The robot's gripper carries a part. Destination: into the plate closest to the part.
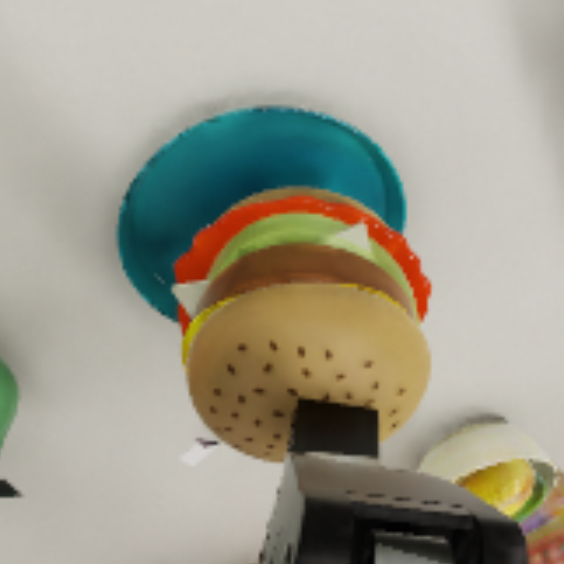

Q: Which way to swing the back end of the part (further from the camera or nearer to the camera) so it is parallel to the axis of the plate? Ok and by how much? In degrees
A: 5° further
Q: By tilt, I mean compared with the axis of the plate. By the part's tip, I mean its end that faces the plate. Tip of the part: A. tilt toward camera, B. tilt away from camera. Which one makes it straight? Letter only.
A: A
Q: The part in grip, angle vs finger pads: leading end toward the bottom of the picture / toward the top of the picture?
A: up
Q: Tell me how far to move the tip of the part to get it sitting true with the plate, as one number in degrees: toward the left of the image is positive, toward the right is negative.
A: 8°
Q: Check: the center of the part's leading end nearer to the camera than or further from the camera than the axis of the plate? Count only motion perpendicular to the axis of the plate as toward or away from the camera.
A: further
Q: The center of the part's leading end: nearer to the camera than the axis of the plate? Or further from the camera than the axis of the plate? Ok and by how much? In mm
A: 6.9 mm further
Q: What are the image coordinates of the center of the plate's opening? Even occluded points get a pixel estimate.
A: (264, 238)
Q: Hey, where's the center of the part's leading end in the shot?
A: (300, 275)
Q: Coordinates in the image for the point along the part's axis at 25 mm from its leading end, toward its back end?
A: (302, 327)
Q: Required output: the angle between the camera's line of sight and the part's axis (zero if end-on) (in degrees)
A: 39
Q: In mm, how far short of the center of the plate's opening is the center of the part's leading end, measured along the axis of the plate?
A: 14.5 mm
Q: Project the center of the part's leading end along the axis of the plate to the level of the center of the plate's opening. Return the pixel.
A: (292, 246)
